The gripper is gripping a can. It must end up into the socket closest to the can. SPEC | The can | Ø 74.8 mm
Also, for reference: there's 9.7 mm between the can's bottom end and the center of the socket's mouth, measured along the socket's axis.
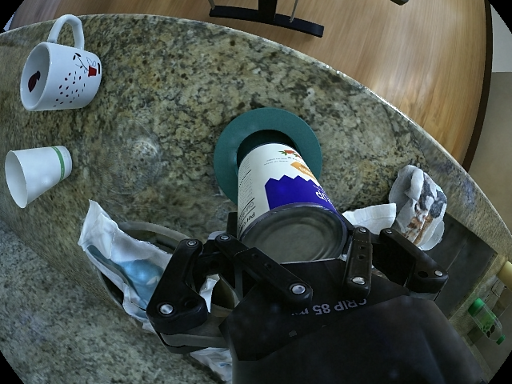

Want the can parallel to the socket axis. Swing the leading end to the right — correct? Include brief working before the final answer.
Leading end at (272, 174)
50 mm back along its center line: (279, 199)
If it were straight, that would be at (275, 189)
The difference has a component of 4.6 px to the right
At about 1.14 px/mm, that's 4.6 / 1.14 = 4.0 mm
Its back end leans asin(4.0 / 50) = 5° that way, so its leading end points to the left
So: Yes
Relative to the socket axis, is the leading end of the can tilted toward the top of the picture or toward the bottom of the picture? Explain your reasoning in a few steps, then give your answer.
Leading end at (272, 174)
50 mm back along its center line: (279, 199)
If it were straight, that would be at (275, 189)
The difference has a component of 10.9 px toward the bottom of the picture
At about 1.07 px/mm, that's 10.9 / 1.07 = 10.2 mm
Its back end leans asin(10.2 / 50) = 12° that way, so its leading end points toward the top of the picture
So: Up
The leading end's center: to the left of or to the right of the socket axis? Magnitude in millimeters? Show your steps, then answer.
Leading end at (272, 174), socket at (268, 163)
Gap along the axis ≈ 9.7 mm
Pushed straight in, it lands at (271, 172)
Its miss has a component of 3.3 px to the right
Scale that way ≈ 0.88 px/mm
Offset = 3.3 / 0.88 = 3.8 mm
So: Right, 3.8 mm
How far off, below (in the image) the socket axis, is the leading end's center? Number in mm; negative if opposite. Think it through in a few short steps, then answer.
Leading end at (272, 174), socket at (268, 163)
Gap along the axis ≈ 9.7 mm
Pushed straight in, it lands at (271, 172)
Its miss has a component of 8.8 px toward the bottom of the picture
Scale that way ≈ 0.86 px/mm
Offset = 8.8 / 0.86 = 10.2 mm
So: 10.2
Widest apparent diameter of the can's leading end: 68 px
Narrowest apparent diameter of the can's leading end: 60 px
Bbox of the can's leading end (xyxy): [237, 141, 304, 202]
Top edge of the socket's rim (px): (268, 129)
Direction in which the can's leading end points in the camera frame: [-0.07, -0.52, 0.85]
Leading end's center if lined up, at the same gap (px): (268, 165)
